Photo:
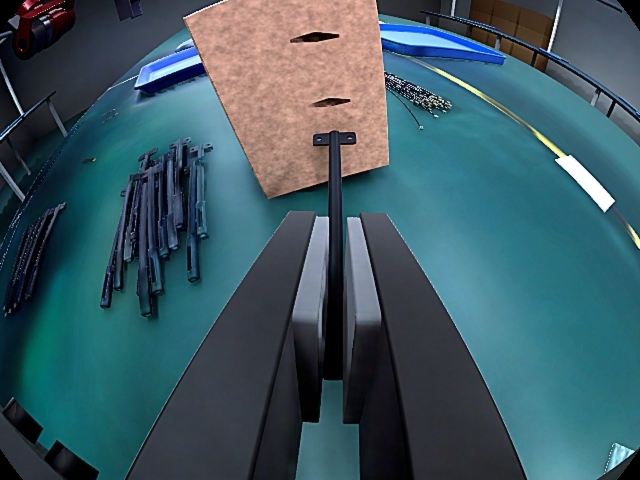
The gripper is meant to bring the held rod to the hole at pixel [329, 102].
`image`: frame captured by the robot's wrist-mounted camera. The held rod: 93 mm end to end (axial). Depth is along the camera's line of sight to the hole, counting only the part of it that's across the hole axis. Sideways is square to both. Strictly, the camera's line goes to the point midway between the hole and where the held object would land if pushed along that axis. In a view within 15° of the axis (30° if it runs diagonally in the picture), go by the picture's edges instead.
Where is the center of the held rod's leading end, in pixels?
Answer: [334, 133]

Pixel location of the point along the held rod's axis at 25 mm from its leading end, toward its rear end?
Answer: [334, 174]

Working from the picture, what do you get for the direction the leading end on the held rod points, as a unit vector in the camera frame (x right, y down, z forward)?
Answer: [0.03, -0.87, 0.49]

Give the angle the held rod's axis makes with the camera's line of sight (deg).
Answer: 37.6

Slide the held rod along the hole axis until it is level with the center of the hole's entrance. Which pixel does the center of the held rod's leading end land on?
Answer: [329, 123]

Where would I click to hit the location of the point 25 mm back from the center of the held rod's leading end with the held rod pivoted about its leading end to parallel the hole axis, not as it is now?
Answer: [351, 166]

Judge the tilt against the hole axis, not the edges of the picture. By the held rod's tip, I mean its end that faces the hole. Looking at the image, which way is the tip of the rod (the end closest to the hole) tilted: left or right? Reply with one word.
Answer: right

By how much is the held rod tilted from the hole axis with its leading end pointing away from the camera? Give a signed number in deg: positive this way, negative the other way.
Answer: -1.5

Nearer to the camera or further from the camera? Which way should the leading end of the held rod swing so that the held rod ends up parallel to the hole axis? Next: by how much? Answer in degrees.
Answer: 1.5° further

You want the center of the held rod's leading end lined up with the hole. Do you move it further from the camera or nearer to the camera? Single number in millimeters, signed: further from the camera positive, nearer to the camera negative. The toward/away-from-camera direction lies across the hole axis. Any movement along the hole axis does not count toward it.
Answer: -10

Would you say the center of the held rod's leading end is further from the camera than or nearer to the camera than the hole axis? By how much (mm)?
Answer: 10 mm further
